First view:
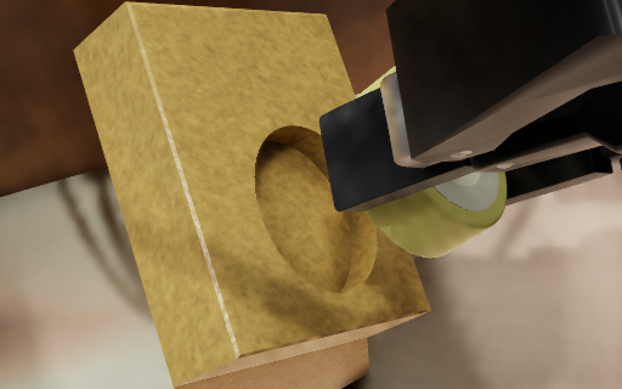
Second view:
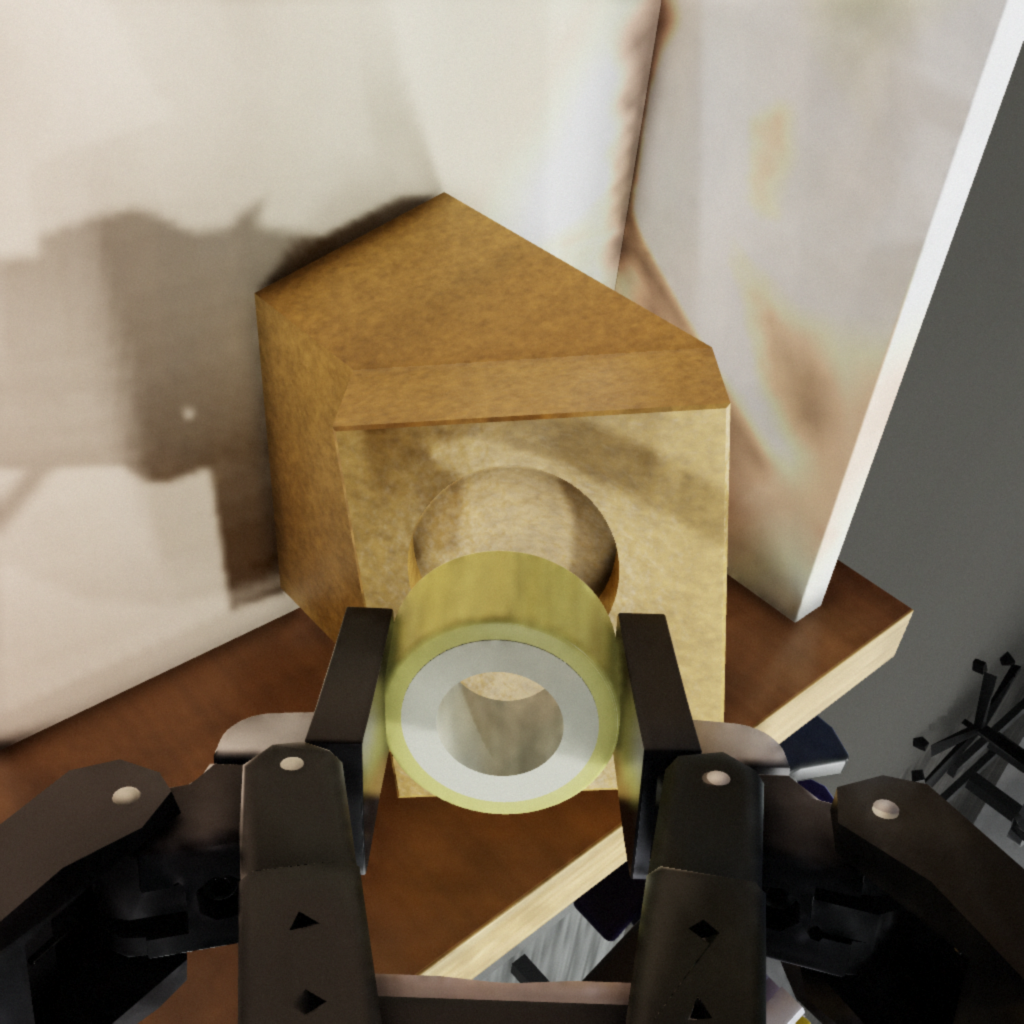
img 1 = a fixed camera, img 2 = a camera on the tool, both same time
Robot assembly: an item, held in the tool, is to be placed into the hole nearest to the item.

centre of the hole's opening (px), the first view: (318, 207)
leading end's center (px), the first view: (399, 176)
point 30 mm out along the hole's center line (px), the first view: (404, 159)
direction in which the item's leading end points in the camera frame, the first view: [-0.61, 0.45, 0.65]
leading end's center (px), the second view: (504, 651)
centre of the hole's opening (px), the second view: (513, 572)
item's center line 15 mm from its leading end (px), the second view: (501, 719)
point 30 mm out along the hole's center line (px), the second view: (508, 677)
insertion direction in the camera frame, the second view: [0.03, -0.51, 0.86]
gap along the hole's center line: 26.7 mm
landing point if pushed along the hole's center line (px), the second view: (509, 560)
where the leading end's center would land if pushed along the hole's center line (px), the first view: (323, 217)

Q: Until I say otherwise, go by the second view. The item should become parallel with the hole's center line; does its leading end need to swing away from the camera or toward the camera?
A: away

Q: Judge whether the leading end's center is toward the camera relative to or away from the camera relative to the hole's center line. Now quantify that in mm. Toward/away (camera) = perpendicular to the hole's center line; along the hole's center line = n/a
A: toward, 2.7 mm

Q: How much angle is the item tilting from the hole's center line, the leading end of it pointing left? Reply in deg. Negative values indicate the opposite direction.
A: 0.5

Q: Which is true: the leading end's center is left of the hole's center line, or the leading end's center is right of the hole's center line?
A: left

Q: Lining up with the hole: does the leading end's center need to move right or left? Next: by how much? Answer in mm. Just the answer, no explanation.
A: right, 0.9 mm
